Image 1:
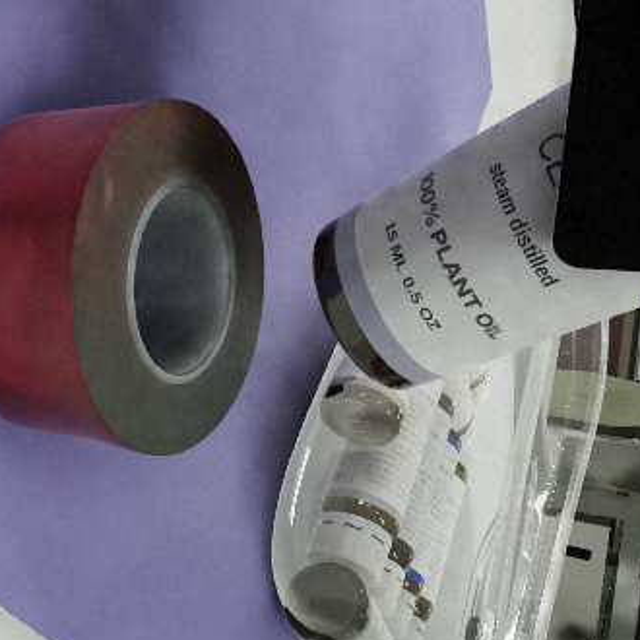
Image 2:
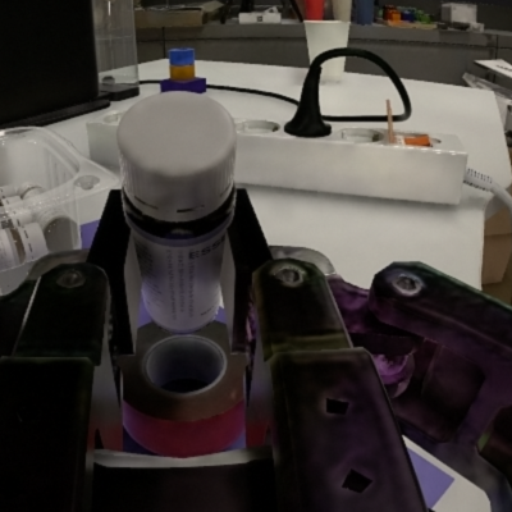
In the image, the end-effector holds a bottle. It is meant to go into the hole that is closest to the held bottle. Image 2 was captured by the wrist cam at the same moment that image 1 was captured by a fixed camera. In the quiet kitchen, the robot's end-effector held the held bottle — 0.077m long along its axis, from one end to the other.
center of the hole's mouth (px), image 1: [186, 282]
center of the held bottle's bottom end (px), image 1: [364, 307]
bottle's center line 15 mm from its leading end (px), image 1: [478, 254]
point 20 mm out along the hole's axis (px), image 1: [315, 287]
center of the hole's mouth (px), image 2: [184, 363]
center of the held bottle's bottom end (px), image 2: [182, 302]
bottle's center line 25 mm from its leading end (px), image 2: [181, 266]
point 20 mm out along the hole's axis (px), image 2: [182, 322]
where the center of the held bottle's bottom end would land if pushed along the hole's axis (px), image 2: [185, 358]
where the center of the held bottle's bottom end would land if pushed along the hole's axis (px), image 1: [187, 298]
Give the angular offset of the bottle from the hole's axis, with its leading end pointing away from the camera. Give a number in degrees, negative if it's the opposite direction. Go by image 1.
10
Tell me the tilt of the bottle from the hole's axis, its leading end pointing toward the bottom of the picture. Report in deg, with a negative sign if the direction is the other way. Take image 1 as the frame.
26
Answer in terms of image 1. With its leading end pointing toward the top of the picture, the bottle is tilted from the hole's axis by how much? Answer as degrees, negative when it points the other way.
-26
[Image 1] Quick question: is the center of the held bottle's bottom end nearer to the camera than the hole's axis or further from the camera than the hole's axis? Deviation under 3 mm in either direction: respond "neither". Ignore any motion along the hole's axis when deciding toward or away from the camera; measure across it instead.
neither
